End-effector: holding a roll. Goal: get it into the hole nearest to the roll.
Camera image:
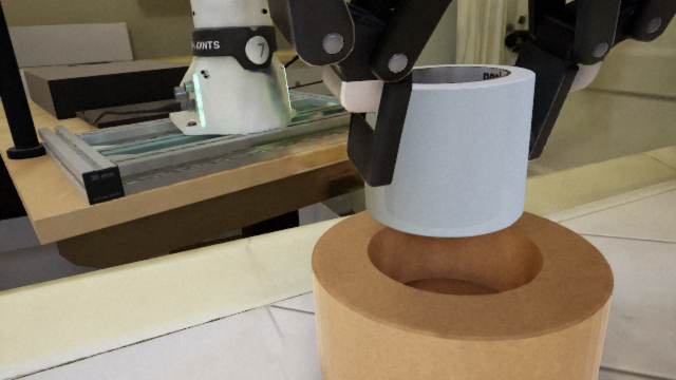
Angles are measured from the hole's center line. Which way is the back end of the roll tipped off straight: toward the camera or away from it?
The back end is tipped toward the camera.

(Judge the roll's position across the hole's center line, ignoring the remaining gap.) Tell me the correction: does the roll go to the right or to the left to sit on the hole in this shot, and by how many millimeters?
To the right, 4.0 millimeters

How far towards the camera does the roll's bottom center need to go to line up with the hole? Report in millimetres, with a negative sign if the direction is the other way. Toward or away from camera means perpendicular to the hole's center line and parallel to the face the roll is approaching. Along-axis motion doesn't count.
17.3

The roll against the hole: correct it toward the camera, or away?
toward the camera
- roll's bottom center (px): (441, 203)
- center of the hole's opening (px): (451, 249)
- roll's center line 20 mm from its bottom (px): (442, 152)
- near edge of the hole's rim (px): (451, 295)
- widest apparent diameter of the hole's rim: 176 px
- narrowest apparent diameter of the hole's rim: 78 px
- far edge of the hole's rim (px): (451, 216)
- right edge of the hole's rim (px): (542, 254)
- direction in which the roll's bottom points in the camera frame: [0.06, 0.93, 0.36]
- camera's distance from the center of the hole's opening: 16.5 cm
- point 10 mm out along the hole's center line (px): (452, 222)
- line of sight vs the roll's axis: 67°
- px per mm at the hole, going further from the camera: 1.3
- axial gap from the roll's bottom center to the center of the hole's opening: 9.9 mm
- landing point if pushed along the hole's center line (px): (441, 227)
